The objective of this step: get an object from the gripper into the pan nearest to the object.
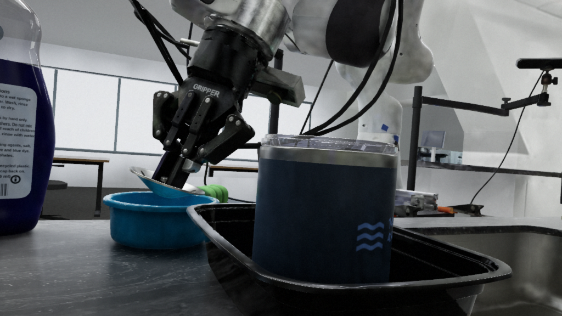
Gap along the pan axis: 0.003 m
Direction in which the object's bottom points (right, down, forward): [-0.35, 0.93, -0.04]
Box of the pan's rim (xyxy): [110, 191, 213, 205]

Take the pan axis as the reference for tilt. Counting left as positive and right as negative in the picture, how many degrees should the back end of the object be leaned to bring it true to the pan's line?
17°
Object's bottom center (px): (162, 195)
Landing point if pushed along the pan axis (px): (161, 198)
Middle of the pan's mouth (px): (164, 198)
